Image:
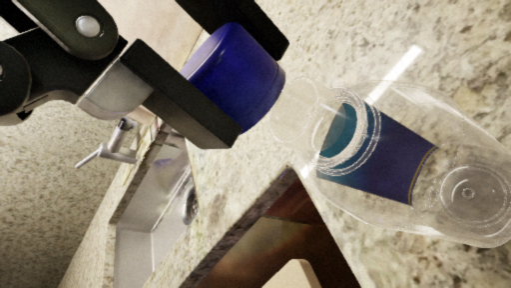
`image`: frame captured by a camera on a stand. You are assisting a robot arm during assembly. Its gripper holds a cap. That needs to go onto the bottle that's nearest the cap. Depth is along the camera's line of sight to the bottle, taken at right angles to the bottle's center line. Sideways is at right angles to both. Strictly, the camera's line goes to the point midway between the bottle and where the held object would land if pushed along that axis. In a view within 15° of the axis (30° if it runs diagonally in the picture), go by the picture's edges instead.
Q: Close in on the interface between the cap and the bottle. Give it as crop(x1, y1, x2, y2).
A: crop(100, 0, 340, 240)
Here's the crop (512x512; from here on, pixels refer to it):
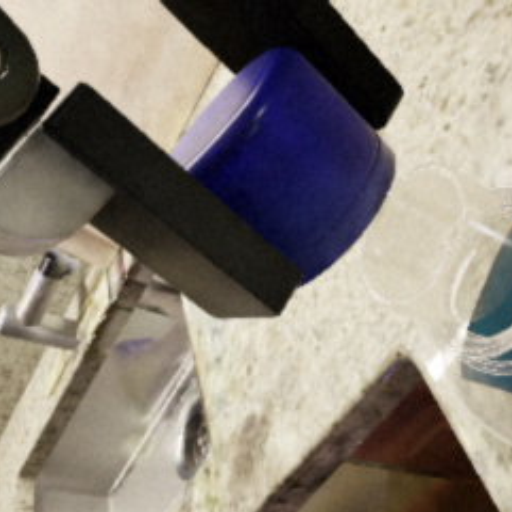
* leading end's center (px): (323, 218)
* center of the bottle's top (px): (409, 235)
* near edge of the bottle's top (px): (458, 256)
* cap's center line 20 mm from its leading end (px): (230, 132)
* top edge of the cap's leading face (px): (384, 145)
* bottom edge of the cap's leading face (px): (263, 291)
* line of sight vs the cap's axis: 68.1°
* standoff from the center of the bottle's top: 12.7 mm
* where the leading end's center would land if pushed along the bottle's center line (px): (380, 243)
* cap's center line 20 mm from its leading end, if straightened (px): (214, 169)
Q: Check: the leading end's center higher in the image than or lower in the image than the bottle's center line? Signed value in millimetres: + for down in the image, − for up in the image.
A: 3.3
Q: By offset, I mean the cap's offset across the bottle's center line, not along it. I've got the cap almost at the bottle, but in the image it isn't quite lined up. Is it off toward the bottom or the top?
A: bottom
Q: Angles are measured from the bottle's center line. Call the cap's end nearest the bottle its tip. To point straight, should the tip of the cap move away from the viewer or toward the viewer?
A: away
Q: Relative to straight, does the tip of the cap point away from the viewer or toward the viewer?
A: toward
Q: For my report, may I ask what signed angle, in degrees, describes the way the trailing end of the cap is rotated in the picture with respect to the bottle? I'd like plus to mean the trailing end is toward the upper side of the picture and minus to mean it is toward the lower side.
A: +17.2°
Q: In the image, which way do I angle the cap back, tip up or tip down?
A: Tip up
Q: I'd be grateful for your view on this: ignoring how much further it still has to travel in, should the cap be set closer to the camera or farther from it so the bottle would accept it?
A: closer
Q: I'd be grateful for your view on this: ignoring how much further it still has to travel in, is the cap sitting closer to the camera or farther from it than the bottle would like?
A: farther
